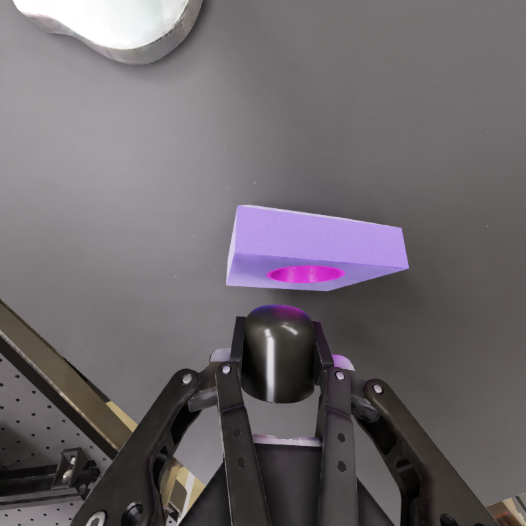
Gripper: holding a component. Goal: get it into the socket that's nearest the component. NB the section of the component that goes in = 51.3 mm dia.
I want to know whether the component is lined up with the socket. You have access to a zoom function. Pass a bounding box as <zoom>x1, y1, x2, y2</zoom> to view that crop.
<zoom>150, 190, 370, 410</zoom>
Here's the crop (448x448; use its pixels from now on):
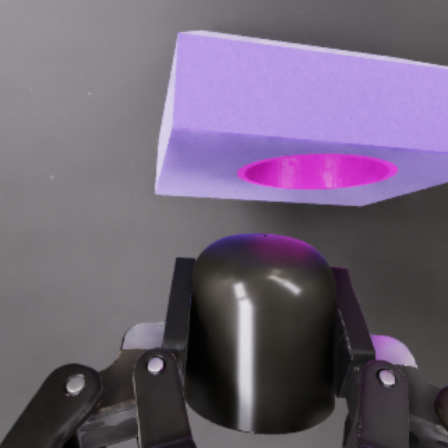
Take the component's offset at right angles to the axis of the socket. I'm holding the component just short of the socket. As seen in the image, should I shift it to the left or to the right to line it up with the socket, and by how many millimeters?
To the right, 18.9 mm
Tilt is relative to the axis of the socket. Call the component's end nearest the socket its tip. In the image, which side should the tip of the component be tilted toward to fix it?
Left
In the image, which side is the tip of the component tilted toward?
Right
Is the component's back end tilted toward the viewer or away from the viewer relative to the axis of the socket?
Away
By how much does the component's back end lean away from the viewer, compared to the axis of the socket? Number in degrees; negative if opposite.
11
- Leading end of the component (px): (263,235)
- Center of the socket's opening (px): (314,174)
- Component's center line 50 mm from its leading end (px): (258,381)
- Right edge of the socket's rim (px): (388,174)
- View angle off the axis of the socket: 77°
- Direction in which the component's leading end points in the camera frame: [0.05, -0.99, 0.09]
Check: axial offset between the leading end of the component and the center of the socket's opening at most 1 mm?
No
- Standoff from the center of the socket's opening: 22.4 mm
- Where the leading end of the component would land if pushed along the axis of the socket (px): (263,174)
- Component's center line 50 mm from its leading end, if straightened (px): (263,391)
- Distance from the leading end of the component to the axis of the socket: 18.9 mm
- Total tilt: 11°
